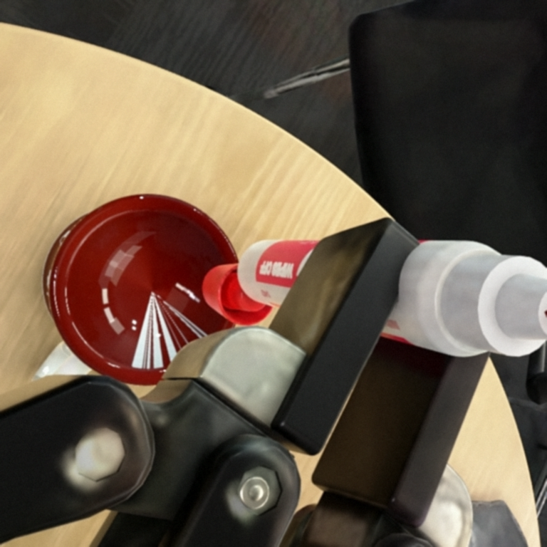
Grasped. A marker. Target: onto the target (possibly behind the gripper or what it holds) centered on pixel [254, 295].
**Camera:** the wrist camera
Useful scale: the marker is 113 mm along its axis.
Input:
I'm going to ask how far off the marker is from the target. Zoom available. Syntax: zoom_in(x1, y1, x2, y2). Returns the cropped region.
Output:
zoom_in(220, 190, 340, 310)
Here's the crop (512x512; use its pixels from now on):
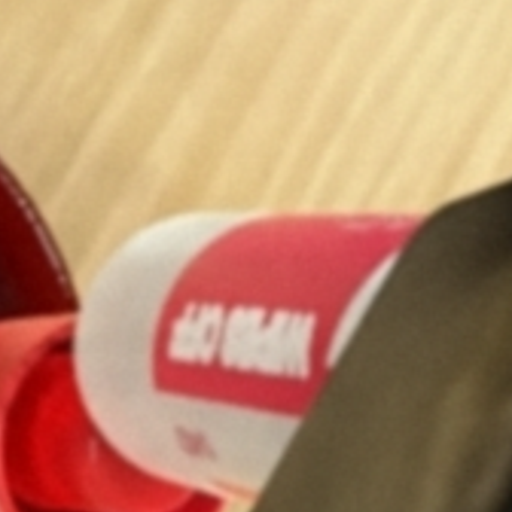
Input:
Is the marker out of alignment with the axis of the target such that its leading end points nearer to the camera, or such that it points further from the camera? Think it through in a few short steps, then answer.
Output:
Leading end at [199, 348]
20 mm back along its center line: [307, 362]
If it were straight, that would be at [330, 360]
The difference has a component of 22.0 px nearer to the camera
At about 15.0 px/mm, that's 22.0 / 15.0 = 1.5 mm
Its tail end leans asin(1.5 / 20) = 4° that way, so its leading end points further from the camera
So: further
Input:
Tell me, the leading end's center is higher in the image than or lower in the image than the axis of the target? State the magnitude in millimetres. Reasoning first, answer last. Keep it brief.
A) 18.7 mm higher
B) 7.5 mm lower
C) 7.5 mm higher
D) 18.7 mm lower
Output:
Leading end at [199, 348], target at [149, 452]
Gap along the axis ≈ 1.1 mm
Pushed straight on, it lands at [193, 347]
Its miss has a component of 110.4 px toward the top of the picture
Scale that way ≈ 14.78 px/mm
Offset = 110.4 / 14.78 = 7.5 mm
So: C
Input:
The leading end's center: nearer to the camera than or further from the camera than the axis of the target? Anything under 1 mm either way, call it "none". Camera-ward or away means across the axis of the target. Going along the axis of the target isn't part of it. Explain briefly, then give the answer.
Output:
Leading end at [199, 348], target at [149, 452]
Gap along the axis ≈ 1.1 mm
Pushed straight on, it lands at [193, 347]
Its miss has a component of 27.7 px further from the camera
Scale that way ≈ 13.63 px/mm
Offset = 27.7 / 13.63 = 2.0 mm
So: further
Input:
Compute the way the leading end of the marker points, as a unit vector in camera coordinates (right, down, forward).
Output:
[-0.33, -0.05, 0.94]
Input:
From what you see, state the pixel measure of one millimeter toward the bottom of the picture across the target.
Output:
14.8
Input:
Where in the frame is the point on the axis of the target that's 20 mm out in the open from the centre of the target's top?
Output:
[273, 478]
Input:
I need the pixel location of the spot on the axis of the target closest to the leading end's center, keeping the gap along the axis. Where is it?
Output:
[155, 453]
